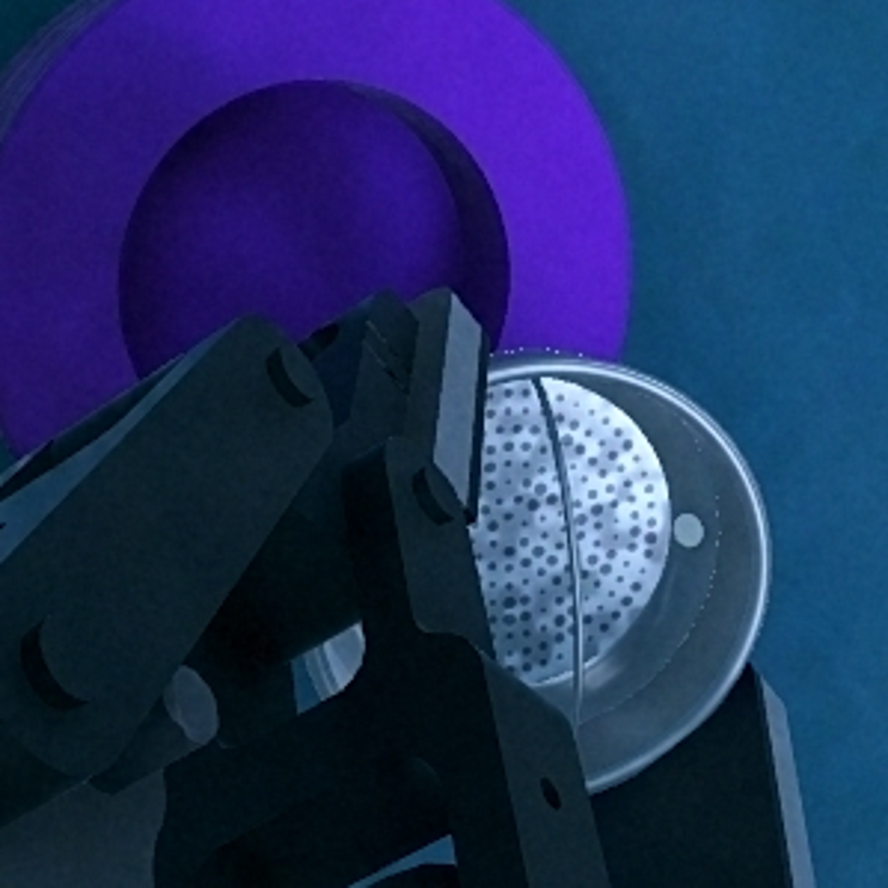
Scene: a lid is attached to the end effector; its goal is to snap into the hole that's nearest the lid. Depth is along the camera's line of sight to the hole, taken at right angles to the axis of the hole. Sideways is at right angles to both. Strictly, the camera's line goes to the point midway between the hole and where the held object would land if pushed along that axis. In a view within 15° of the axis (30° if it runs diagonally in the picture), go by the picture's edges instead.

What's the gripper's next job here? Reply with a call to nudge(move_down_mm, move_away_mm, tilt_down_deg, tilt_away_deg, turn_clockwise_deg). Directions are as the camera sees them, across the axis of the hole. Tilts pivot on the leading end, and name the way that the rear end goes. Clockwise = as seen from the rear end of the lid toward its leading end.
nudge(-15.5, -20.5, -12, 2, 0)
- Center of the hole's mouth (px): (320, 283)
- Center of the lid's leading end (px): (508, 533)
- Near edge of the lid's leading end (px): (352, 447)
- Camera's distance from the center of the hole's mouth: 25.3 cm
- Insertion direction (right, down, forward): [-0.31, -0.09, 0.95]
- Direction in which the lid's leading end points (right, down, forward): [-0.17, -0.24, 0.96]
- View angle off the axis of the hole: 17°
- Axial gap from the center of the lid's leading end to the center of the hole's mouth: 42.9 mm
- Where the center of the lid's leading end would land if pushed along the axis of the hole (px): (391, 456)
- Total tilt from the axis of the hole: 12°
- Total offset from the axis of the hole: 25.8 mm
